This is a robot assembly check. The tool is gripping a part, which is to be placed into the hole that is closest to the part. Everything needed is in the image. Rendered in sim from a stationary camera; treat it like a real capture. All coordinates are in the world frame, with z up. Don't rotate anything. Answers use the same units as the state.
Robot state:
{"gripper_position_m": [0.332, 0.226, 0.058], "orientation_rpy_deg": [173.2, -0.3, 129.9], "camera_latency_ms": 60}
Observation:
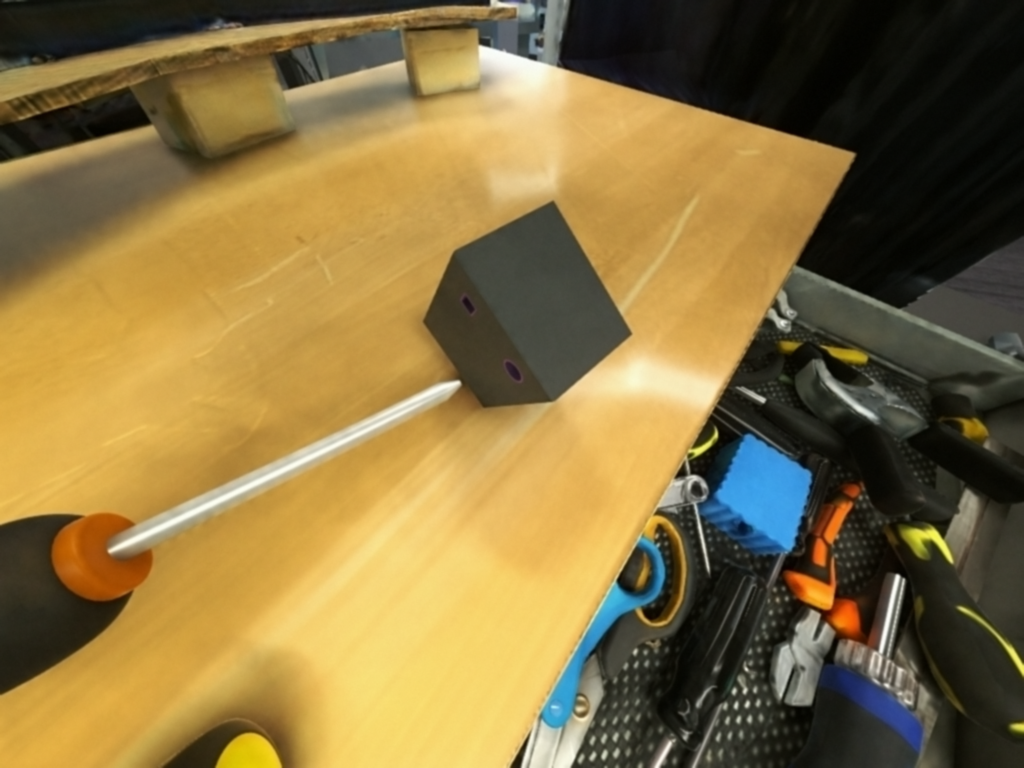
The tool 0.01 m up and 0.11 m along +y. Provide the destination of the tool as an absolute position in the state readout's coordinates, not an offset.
[0.332, 0.336, 0.068]
